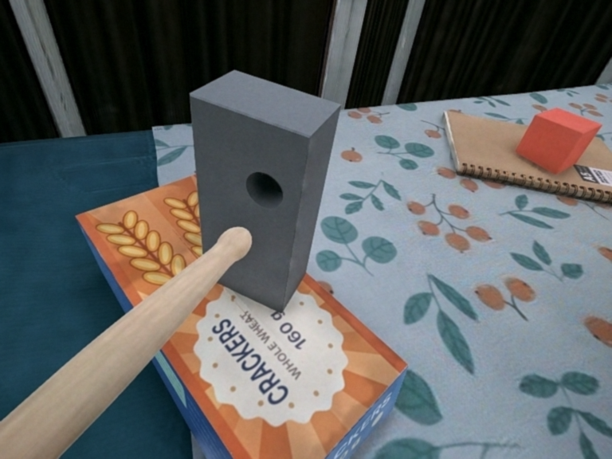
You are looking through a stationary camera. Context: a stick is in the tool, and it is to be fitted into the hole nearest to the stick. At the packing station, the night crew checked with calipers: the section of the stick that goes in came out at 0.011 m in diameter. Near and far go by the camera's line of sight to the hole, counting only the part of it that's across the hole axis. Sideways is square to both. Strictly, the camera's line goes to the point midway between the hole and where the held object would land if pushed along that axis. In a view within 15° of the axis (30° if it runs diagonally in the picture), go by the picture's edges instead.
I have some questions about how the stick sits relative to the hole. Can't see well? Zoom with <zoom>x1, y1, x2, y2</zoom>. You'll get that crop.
<zoom>170, 130, 380, 340</zoom>
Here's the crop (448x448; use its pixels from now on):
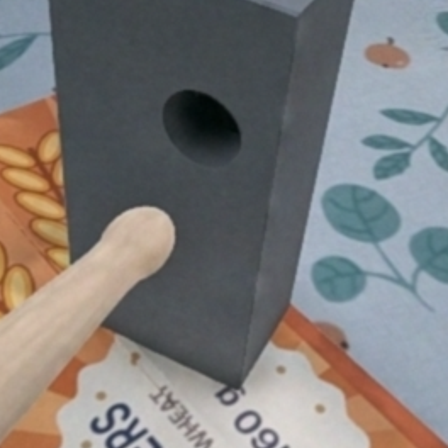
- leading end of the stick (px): (164, 217)

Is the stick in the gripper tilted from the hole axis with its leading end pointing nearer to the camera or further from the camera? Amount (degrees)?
11° nearer

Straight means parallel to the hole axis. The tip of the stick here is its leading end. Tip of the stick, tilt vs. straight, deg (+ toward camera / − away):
11°
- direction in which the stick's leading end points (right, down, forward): [0.55, -0.61, 0.57]
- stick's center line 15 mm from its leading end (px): (105, 274)
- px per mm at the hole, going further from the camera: 3.8
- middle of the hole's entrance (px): (201, 129)

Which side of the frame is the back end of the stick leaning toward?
Left

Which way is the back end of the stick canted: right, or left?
It's canted left.

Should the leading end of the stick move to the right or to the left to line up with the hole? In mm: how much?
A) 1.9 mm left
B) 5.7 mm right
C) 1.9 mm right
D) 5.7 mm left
D

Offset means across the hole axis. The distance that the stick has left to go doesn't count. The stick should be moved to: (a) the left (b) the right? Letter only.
a
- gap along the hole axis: 18.5 mm

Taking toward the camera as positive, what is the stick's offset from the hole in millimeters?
-3.2 mm

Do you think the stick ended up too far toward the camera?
No
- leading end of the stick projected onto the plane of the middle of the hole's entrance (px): (215, 159)
